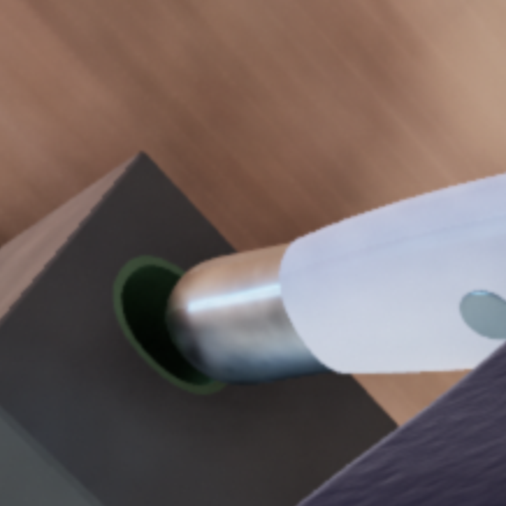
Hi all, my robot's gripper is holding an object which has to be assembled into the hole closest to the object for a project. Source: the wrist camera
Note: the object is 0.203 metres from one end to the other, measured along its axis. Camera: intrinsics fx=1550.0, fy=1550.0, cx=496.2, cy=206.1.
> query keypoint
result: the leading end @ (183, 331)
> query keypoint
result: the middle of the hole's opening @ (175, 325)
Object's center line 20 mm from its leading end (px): (346, 299)
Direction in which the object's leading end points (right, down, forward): [-0.82, 0.18, 0.54]
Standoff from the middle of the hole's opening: 6.0 mm
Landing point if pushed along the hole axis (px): (143, 354)

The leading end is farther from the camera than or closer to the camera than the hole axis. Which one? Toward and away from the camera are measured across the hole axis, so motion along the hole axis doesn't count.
Closer

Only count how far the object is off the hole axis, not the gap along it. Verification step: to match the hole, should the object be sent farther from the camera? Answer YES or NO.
YES

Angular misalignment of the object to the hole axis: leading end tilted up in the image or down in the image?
Up
